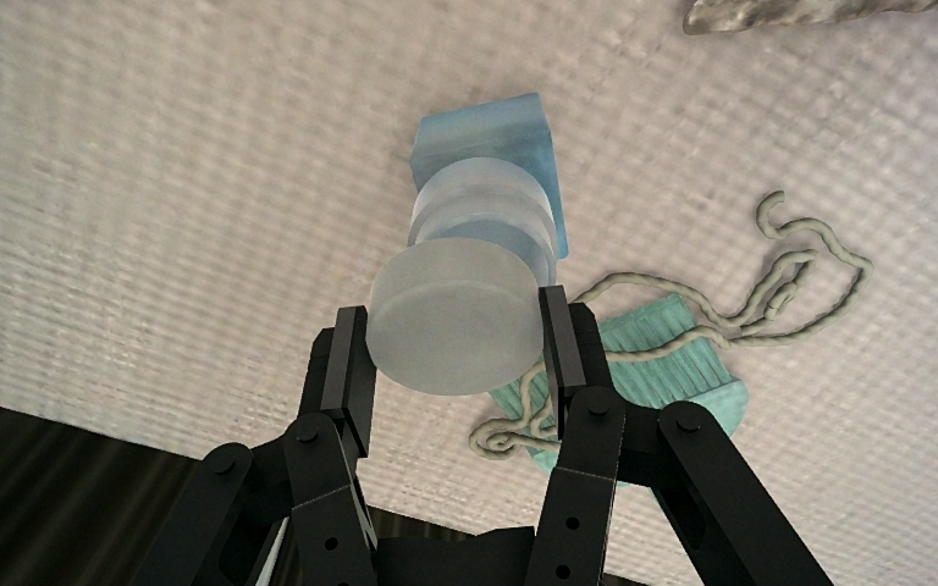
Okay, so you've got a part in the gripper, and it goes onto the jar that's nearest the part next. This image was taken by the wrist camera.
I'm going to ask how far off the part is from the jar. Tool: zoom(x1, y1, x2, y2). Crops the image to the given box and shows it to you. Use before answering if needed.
zoom(300, 150, 680, 530)
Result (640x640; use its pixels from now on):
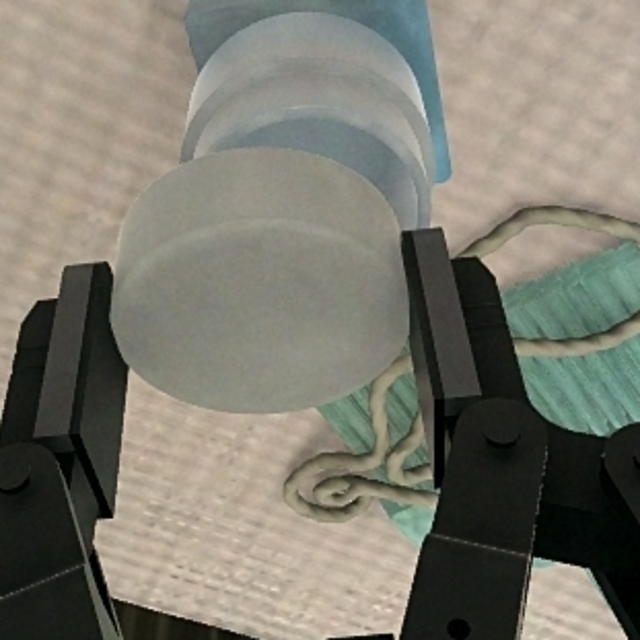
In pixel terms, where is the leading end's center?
[259, 251]
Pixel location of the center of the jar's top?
[308, 218]
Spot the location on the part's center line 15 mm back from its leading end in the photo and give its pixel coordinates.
[261, 315]
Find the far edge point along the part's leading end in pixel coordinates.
[259, 339]
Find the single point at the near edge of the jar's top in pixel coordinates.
[311, 105]
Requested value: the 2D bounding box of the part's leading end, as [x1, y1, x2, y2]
[118, 144, 399, 339]
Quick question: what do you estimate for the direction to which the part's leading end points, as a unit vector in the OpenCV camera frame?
[-0.03, -0.72, 0.70]
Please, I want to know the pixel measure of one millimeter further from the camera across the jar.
4.6
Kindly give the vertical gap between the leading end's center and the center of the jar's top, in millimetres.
6.9 mm
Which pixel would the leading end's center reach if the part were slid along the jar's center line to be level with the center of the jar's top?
[260, 230]
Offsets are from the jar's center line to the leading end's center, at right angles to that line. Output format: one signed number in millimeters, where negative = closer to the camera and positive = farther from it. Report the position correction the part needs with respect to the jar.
-2.7
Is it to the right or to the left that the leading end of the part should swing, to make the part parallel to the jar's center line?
Right
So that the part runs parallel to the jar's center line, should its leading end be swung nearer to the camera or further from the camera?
Further
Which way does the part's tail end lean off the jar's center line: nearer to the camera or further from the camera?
Further
